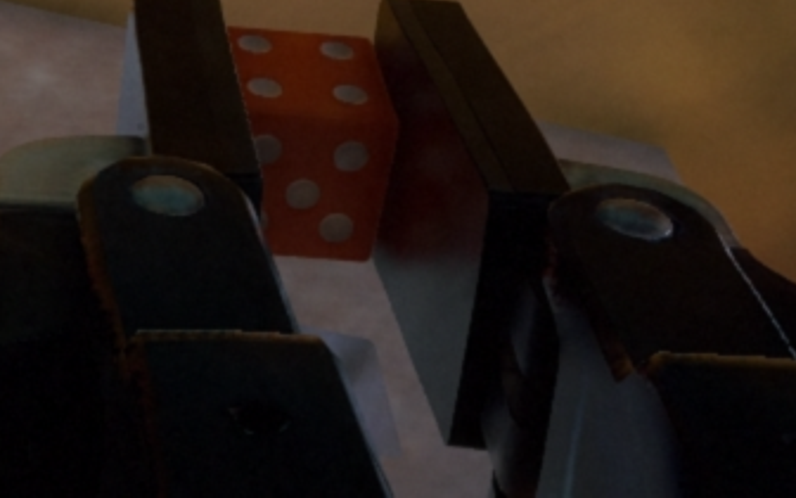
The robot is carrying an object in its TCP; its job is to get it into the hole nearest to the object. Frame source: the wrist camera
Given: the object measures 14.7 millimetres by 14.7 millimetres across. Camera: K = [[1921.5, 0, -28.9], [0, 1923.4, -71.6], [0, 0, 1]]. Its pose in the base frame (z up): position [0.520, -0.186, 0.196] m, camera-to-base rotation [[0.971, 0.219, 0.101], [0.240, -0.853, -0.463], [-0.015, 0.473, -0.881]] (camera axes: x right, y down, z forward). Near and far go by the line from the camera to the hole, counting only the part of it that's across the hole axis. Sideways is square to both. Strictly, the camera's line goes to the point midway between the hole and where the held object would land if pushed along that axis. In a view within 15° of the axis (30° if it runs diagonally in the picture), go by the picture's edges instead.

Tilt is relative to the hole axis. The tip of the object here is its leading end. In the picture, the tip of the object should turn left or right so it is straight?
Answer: left

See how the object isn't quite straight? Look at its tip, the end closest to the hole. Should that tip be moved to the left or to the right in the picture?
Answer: Left

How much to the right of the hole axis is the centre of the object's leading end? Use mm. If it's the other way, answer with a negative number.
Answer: -8.2

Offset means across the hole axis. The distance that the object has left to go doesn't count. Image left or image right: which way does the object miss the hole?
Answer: Image left

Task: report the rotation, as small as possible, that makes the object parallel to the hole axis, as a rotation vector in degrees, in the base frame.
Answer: [1, 0, -9]

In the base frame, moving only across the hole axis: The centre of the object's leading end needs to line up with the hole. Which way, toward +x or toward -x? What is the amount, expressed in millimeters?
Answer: 8.1 mm +x

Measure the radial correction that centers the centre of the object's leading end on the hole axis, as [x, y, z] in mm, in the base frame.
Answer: [8.1, 0.0, 1.7]

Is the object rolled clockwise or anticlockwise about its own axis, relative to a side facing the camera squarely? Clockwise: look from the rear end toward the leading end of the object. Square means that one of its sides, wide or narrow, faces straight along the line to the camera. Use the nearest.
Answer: Anticlockwise
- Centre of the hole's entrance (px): (305, 381)
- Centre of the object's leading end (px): (275, 211)
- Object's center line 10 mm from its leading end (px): (293, 116)
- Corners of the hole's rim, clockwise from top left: (213, 307), (373, 340), (404, 460), (230, 425)
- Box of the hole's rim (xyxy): [213, 307, 404, 460]
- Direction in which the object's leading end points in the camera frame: [-0.08, 0.89, 0.45]
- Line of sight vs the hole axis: 53 deg
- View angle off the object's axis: 56 deg
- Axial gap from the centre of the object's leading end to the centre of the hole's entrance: 16.7 mm
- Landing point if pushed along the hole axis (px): (219, 351)
